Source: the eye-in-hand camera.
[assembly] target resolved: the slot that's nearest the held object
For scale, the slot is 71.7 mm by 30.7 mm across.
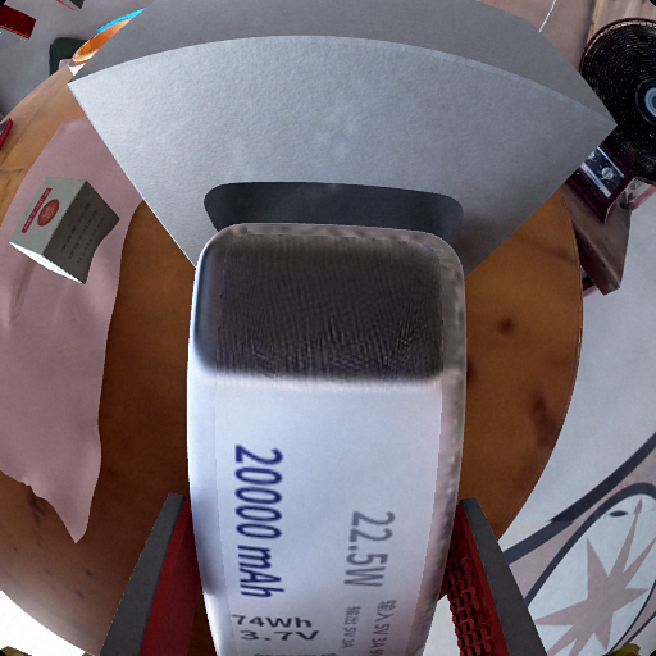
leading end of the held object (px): (332, 237)
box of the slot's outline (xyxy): [205, 181, 461, 250]
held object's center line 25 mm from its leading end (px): (329, 326)
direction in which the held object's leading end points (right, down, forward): [0.03, -0.99, 0.12]
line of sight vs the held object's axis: 67°
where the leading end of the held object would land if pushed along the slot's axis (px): (332, 223)
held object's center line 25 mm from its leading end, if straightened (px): (330, 323)
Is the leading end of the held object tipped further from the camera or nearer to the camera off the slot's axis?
nearer
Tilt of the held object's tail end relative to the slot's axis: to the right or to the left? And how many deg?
0°
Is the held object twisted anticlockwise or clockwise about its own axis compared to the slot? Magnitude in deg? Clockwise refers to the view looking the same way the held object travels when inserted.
0°
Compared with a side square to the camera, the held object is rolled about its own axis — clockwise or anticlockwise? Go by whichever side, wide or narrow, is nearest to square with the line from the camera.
clockwise
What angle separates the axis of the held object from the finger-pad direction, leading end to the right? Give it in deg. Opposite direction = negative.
0
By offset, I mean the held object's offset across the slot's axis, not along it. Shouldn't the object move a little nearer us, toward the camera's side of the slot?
Yes
